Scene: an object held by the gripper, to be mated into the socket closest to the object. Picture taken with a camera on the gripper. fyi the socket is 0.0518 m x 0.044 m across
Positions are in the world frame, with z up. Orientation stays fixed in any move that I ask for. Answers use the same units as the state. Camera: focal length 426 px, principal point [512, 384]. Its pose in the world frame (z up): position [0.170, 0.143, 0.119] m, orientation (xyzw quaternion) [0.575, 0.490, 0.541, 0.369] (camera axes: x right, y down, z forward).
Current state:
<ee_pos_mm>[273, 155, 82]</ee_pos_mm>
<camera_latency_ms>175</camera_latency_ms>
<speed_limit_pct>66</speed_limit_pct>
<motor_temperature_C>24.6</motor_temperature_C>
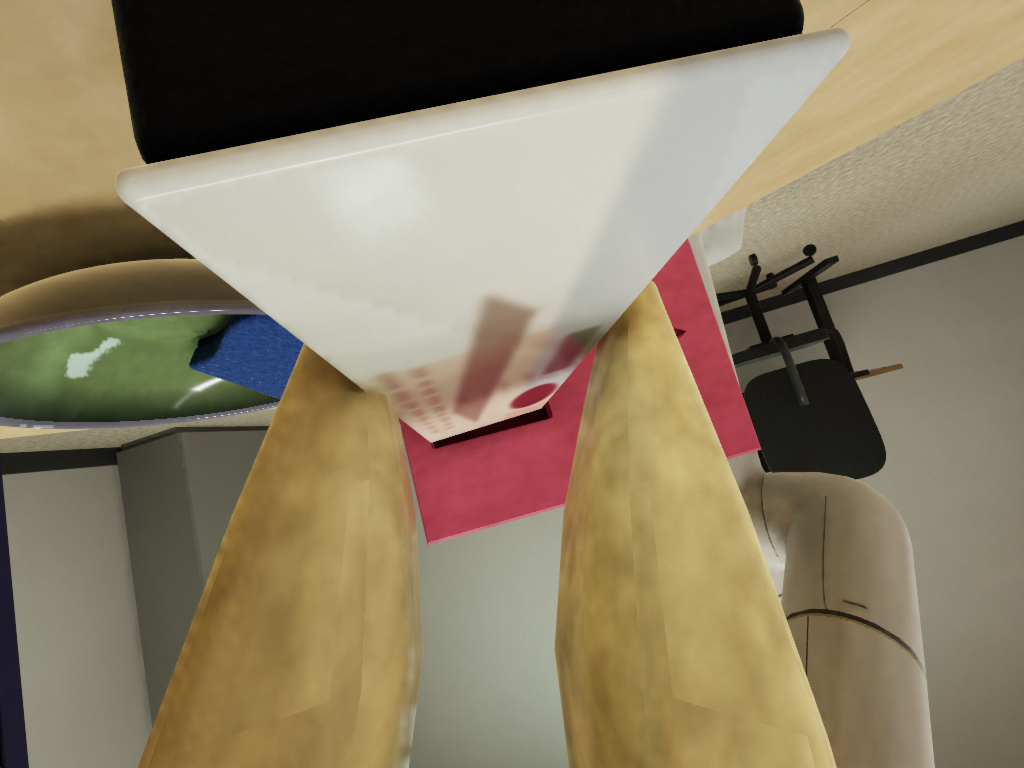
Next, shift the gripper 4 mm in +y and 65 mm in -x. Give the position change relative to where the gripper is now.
[-65, 4, 0]
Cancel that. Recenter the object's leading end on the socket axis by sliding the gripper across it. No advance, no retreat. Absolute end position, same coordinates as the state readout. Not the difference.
[273, 158, 83]
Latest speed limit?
66%
